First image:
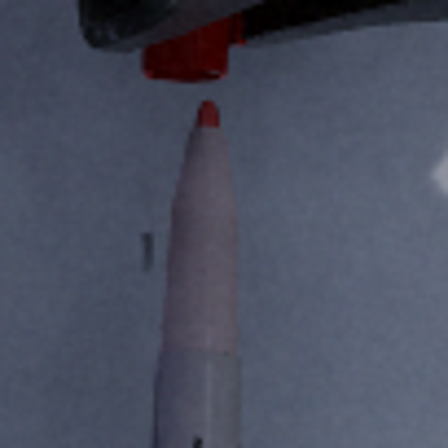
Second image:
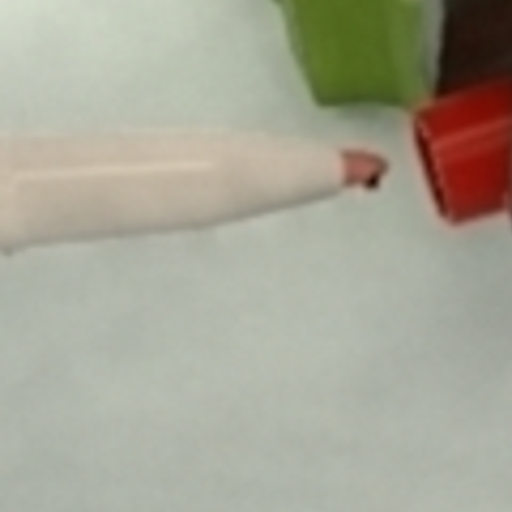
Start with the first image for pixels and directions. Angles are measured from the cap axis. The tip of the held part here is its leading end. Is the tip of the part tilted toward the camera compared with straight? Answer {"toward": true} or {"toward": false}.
{"toward": false}
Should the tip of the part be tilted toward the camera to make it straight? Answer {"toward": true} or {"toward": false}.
{"toward": true}
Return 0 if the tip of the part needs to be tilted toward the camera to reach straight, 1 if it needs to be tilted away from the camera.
0
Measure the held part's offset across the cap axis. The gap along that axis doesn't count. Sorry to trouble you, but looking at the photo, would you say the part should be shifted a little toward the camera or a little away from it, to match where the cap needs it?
away
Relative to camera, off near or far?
Near
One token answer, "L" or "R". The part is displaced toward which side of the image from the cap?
R
